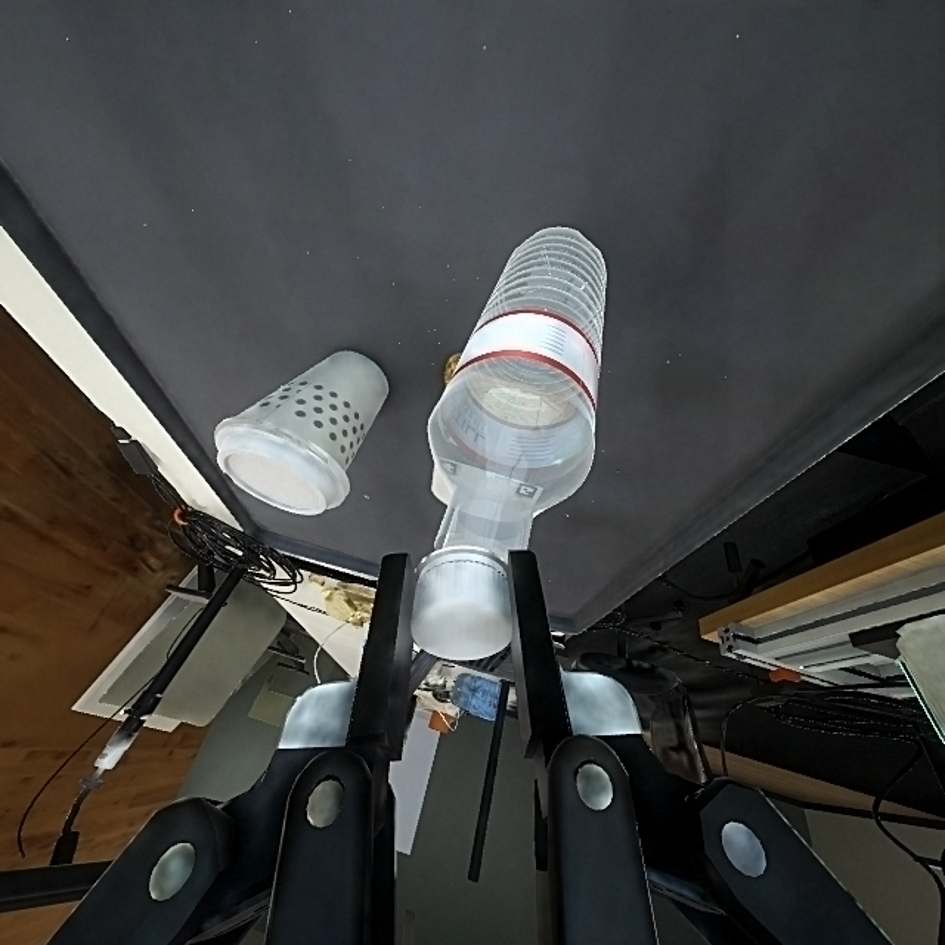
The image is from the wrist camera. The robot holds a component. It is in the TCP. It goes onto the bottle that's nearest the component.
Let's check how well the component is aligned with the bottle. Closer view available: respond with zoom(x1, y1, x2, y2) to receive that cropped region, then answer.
zoom(380, 470, 570, 660)
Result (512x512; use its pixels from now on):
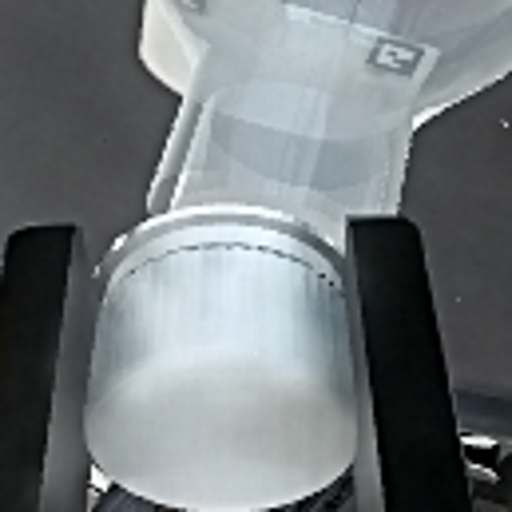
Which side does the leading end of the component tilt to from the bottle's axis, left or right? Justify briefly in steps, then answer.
Leading end at (226, 294)
10 mm back along its center line: (224, 380)
If it were straight, that would be at (199, 391)
The difference has a component of 21.7 px right
At about 10.49 px/mm, that's 21.7 / 10.49 = 2.1 mm
Its rear end leans asin(2.1 / 10) = 12° that way, so its leading end points left
=> left
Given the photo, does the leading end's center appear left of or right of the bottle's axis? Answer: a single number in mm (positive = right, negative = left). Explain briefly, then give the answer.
Leading end at (226, 294), bottle at (267, 244)
Gap along the axis ≈ 6.5 mm
Pushed straight on, it lands at (241, 238)
Its miss has a component of 26.2 px left
Scale that way ≈ 9.38 px/mm
Offset = 26.2 / 9.38 = 2.8 mm
=> -2.8
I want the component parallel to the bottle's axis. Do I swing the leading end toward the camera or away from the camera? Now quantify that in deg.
toward, 18°
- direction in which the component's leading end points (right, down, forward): [-0.01, -0.57, 0.82]
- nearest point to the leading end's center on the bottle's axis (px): (252, 301)
